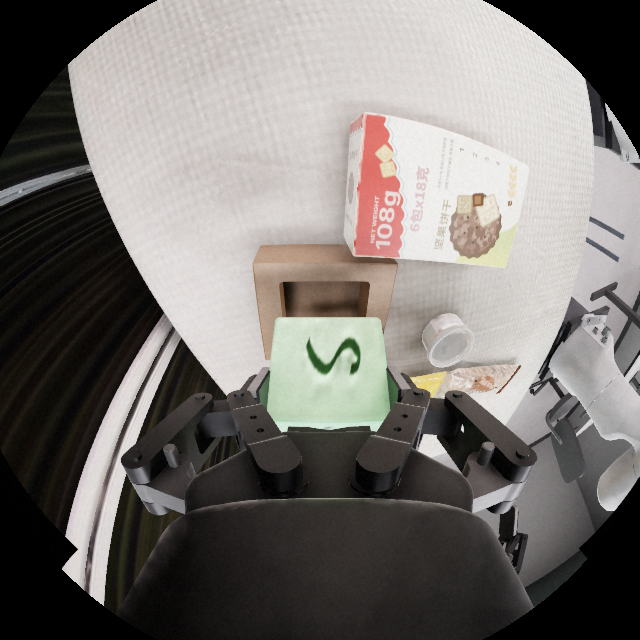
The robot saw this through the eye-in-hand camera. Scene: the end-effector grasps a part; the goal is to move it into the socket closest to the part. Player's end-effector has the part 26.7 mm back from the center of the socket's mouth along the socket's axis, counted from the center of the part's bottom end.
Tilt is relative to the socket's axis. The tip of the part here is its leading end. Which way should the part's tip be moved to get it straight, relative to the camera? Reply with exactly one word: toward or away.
away

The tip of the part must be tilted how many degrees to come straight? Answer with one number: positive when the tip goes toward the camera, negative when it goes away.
-19°

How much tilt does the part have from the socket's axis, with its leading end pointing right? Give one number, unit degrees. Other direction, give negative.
6

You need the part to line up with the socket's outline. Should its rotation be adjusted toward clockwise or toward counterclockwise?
It should be adjusted toward clockwise.

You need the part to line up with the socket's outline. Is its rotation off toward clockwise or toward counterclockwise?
It's off toward counterclockwise.

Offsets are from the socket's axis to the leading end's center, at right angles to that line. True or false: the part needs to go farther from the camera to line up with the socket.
False

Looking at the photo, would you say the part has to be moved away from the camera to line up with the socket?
No
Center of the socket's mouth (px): (324, 317)
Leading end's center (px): (328, 341)
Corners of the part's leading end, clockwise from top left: (275, 316), (382, 316), (367, 359), (288, 359)
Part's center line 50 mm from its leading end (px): (329, 404)
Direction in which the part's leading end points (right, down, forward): [0.01, -0.83, 0.56]
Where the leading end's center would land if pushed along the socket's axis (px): (325, 320)
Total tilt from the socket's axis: 20 degrees
